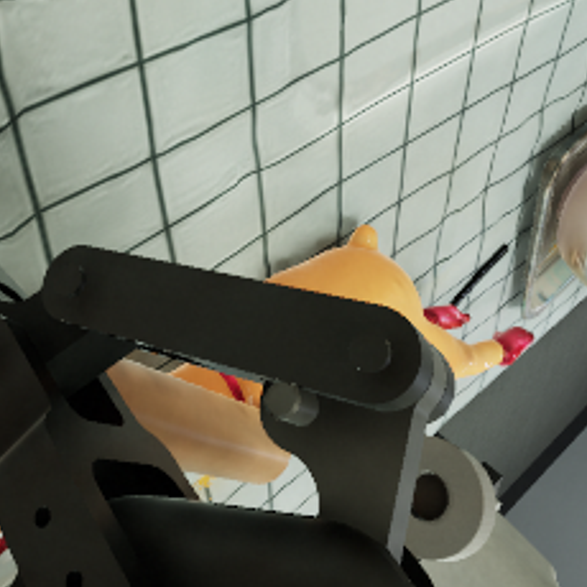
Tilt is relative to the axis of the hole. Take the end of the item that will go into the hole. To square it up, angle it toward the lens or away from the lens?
Toward the lens
